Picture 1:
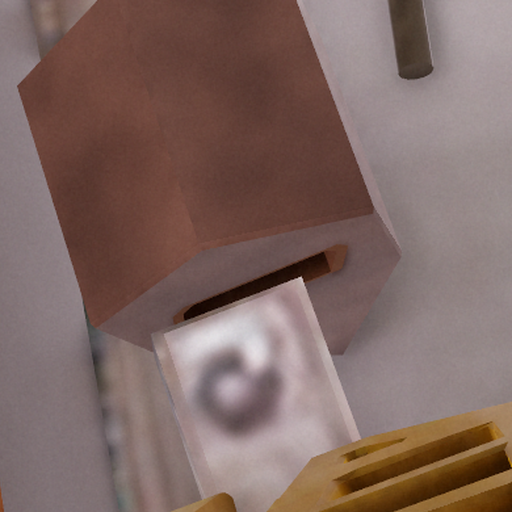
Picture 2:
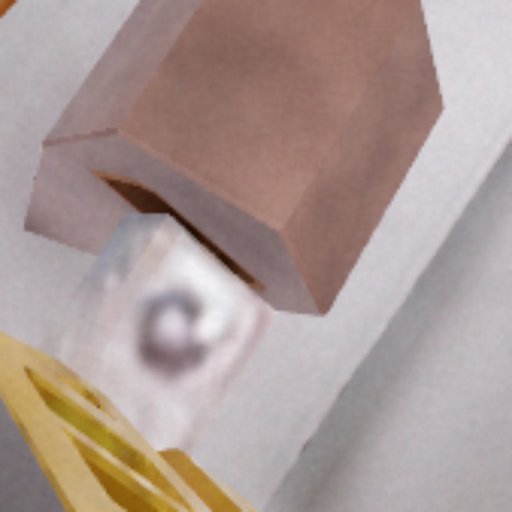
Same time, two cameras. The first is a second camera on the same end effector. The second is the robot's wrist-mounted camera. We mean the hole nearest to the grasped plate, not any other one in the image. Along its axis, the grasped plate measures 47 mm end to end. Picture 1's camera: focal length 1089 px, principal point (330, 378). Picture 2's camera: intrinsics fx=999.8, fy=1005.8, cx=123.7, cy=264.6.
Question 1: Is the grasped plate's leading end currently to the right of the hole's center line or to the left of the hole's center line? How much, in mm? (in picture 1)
left, 3.8 mm

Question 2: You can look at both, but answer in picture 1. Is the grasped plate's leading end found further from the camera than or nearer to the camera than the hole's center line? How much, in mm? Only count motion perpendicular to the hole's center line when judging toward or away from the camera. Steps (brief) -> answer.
Picture 1: leading end at (221, 309), hole at (256, 290)
Picture 2: leading end at (211, 257), hole at (180, 230)
Let g be the gap along the axis, d the offset away from picture 1's camera, and s the offset to the right in picture 1
s ≈ -3.8 mm
In picture 1 it looks 0.6 mm out along the axis: 0.96 g + 0.29 d + 0.01 s = 0.6
In picture 2 it looks 3.7 mm across the axis (right is positive): -0.62 d + 0.78 s = 3.7
Solving: g = 3.9 mm, d = -10.7 mm
Final answer: nearer, 10.7 mm

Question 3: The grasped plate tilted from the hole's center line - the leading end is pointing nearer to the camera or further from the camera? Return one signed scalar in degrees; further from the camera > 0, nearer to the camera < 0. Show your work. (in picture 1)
If it were straight, the grasped plate would be seen about 73° from end-on
It's seen about 75° from end-on
Its back end leans 75 - 73 = 2° further from the camera, so its leading end points nearer to the camera
Final answer: -2
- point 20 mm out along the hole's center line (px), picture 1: (319, 475)
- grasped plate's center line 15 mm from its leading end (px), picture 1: (275, 463)
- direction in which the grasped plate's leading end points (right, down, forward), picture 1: [-0.34, -0.93, 0.16]
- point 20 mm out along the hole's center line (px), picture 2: (75, 397)
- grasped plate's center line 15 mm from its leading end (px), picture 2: (122, 396)
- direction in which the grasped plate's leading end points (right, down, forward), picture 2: [0.54, -0.82, 0.21]
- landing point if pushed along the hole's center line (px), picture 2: (232, 222)
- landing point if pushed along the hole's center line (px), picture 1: (208, 270)

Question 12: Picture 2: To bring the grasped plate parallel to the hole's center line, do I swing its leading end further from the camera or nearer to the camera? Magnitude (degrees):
further, 2 degrees

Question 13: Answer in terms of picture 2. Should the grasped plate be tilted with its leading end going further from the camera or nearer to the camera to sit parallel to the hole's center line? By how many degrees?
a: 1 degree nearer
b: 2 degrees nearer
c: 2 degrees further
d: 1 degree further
c
